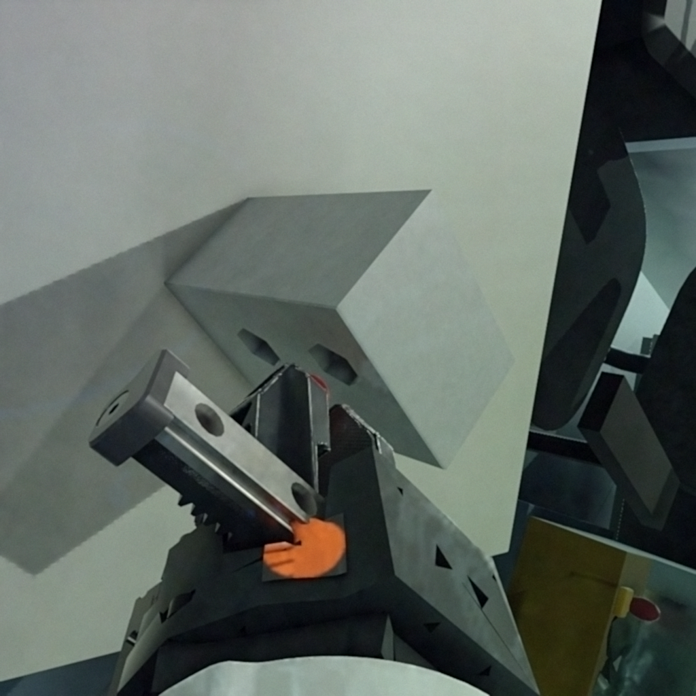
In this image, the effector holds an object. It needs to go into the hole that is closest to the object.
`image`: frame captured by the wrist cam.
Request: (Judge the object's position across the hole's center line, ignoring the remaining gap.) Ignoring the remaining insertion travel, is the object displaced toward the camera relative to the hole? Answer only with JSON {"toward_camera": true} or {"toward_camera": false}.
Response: {"toward_camera": true}
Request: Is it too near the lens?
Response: Yes
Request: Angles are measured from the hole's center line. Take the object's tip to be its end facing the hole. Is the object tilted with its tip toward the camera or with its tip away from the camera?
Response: It's tilted 9° with its tip toward the camera.
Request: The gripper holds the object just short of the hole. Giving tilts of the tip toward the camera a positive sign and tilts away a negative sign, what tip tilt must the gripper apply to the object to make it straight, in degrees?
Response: -9°
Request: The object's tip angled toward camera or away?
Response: toward
